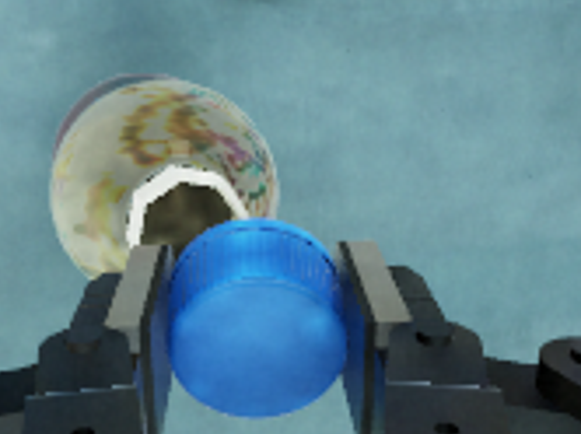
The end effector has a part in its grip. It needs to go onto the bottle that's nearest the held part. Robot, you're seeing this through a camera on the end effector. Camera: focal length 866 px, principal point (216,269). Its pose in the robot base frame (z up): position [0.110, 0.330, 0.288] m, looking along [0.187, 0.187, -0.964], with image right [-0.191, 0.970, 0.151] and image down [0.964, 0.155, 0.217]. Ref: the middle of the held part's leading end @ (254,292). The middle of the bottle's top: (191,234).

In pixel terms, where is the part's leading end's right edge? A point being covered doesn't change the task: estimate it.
(339,296)
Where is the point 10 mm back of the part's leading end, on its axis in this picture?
(256,325)
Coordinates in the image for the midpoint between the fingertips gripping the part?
(254,306)
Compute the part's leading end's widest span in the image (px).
171 px
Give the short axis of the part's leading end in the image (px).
142 px
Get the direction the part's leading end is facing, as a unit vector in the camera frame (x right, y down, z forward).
[0.01, -0.53, 0.85]
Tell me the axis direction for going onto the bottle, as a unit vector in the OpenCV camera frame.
[-0.15, -0.22, 0.96]
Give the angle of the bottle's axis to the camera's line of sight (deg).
13°
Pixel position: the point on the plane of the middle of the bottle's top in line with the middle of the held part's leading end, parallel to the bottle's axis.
(232,265)
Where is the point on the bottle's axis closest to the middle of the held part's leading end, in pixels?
(208,258)
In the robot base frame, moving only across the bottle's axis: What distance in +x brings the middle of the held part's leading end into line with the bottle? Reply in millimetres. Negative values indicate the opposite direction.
-4.8
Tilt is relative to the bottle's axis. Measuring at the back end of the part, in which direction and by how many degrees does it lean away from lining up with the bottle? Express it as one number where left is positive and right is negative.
+9°
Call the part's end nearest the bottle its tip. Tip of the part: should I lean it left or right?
Left.
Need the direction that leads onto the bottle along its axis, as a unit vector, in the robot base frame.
[0.00, 0.00, -1.00]
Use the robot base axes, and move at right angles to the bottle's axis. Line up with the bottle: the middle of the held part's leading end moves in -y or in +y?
-y
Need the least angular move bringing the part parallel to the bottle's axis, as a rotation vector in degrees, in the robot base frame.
[-5, -20, 0]
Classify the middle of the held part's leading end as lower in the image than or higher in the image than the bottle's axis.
lower
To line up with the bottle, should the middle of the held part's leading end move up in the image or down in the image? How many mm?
up, 6.5 mm
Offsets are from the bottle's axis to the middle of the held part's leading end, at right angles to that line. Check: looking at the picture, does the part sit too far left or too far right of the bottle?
Too far right
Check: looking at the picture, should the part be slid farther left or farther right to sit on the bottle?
Farther left
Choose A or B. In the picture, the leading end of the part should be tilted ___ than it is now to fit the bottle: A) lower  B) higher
A
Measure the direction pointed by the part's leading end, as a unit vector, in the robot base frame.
[-0.35, 0.08, -0.93]
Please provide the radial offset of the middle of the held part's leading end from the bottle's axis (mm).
10.5 mm
